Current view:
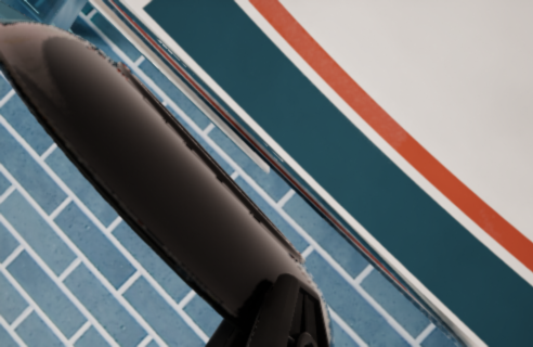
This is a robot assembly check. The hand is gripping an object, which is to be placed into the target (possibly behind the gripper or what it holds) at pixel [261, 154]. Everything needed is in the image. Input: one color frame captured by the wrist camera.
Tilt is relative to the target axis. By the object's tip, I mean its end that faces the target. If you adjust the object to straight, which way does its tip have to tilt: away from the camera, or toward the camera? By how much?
Toward the camera, 3 degrees

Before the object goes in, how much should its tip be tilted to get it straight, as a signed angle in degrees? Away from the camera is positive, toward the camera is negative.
-3°

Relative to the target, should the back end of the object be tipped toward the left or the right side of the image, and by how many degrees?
Toward the right side, 3 degrees

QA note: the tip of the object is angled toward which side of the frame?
Right

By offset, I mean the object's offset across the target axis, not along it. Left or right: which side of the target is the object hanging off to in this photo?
left
